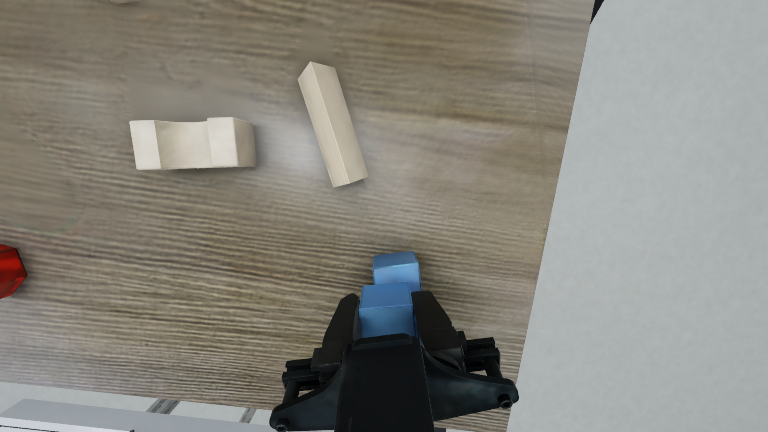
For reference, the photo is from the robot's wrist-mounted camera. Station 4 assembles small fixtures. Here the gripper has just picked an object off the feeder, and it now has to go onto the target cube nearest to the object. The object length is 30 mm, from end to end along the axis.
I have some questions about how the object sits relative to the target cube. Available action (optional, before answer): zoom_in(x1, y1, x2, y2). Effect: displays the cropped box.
zoom_in(330, 240, 450, 360)
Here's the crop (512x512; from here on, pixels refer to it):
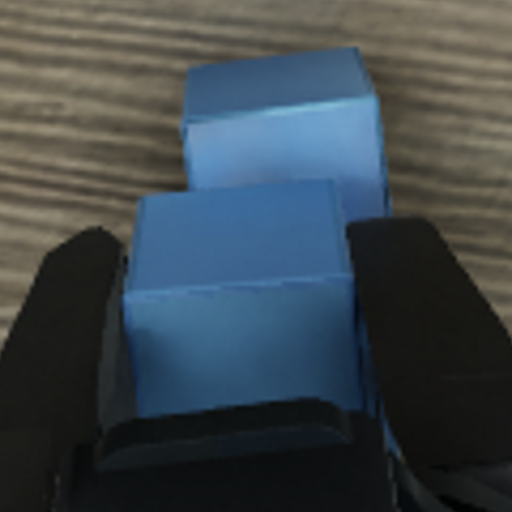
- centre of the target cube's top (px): [290, 204]
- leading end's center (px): [246, 272]
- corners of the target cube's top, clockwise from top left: [177, 119], [379, 94], [401, 288], [203, 312]
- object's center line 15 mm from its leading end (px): [247, 325]
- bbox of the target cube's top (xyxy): [177, 94, 401, 312]
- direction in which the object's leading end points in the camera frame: [0.00, -0.22, 0.98]
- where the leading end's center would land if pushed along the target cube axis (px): [246, 263]

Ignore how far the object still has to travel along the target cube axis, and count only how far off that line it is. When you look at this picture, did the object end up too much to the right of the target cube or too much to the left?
left

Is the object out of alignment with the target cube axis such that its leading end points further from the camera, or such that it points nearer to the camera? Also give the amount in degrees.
4° nearer

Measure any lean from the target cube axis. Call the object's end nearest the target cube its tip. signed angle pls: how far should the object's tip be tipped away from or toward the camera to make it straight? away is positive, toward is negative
+4°

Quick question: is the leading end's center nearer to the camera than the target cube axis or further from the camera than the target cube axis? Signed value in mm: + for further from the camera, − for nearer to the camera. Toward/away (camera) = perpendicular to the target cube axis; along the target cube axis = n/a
9

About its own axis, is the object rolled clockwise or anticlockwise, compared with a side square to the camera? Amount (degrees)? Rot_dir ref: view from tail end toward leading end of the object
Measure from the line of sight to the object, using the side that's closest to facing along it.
5° anticlockwise
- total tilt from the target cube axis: 4°
